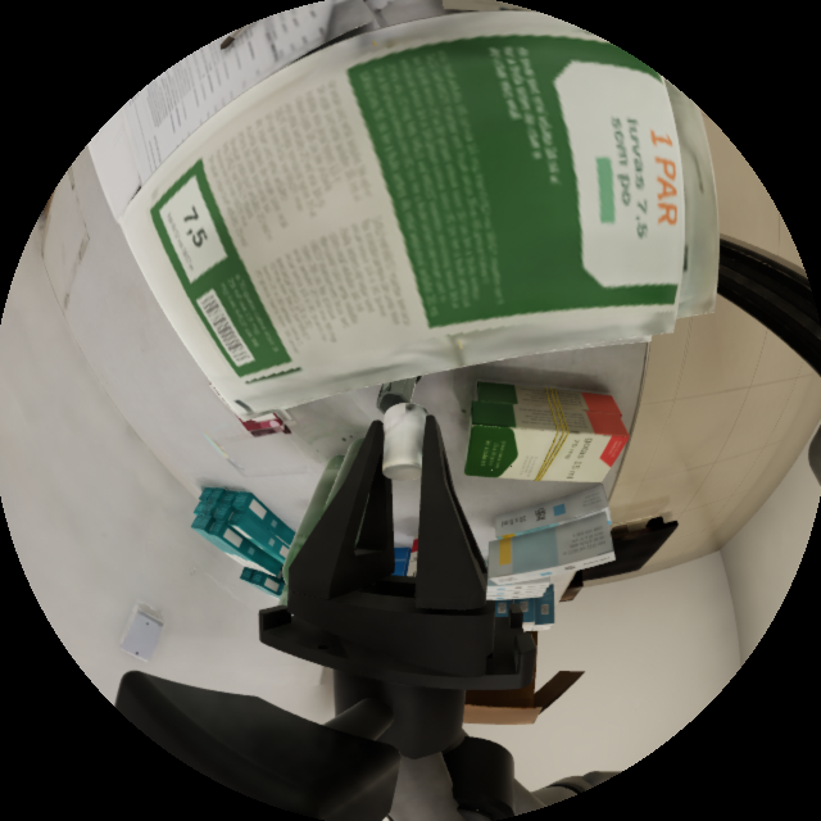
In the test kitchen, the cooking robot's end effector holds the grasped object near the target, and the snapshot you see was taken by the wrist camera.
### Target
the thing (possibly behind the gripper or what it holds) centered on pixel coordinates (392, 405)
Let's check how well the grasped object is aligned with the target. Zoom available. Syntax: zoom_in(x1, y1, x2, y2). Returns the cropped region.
zoom_in(360, 380, 490, 510)
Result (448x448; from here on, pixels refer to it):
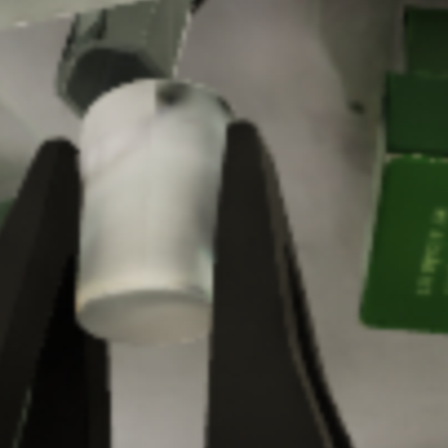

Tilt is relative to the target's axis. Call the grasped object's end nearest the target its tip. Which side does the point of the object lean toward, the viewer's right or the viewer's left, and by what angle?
The viewer's left, 10°

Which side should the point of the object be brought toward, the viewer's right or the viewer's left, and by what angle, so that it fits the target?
The viewer's right, 10°

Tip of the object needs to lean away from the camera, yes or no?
Yes

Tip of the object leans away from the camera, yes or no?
No

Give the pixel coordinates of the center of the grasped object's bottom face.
[159, 123]

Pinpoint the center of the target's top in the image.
[111, 87]

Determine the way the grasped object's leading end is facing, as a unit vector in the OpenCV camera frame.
[0.05, -0.80, 0.60]

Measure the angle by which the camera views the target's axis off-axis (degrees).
41

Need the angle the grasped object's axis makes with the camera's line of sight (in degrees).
54

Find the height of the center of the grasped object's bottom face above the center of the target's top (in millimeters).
6.0

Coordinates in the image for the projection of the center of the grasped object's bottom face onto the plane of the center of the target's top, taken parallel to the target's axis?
[166, 95]
